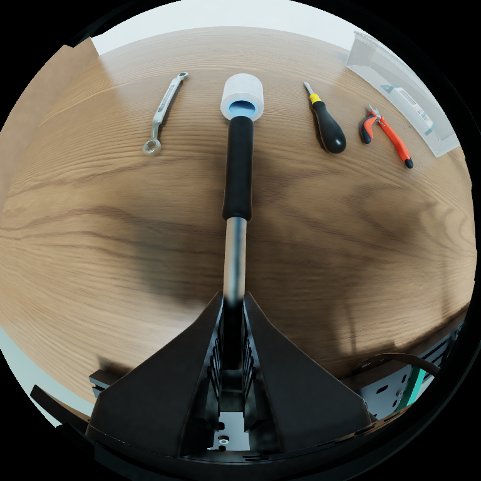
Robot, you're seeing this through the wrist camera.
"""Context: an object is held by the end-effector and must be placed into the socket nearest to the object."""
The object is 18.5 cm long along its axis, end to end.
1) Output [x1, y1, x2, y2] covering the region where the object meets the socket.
[170, 90, 310, 230]
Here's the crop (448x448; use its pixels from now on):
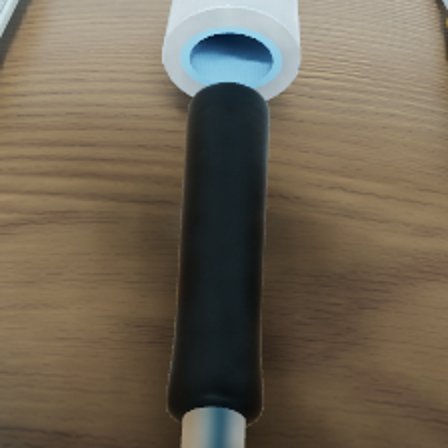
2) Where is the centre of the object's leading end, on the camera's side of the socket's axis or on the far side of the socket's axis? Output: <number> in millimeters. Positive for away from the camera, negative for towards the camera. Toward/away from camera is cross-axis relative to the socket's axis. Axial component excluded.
1
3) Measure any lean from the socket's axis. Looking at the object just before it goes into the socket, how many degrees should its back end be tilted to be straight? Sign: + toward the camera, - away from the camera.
-6°
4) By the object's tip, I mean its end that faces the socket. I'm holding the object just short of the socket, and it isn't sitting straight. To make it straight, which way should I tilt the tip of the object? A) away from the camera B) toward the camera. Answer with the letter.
B
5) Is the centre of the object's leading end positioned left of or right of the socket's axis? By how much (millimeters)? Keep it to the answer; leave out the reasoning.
0 mm
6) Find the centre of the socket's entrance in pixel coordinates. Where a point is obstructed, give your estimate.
(231, 60)
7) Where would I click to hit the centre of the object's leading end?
(229, 101)
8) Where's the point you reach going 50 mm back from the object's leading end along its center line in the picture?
(220, 255)
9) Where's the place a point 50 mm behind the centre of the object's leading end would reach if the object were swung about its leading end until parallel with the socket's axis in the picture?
(219, 269)
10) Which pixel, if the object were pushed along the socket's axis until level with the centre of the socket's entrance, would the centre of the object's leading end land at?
(231, 63)
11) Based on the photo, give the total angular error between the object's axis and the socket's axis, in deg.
6°
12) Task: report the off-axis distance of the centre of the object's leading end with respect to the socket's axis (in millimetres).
1 mm
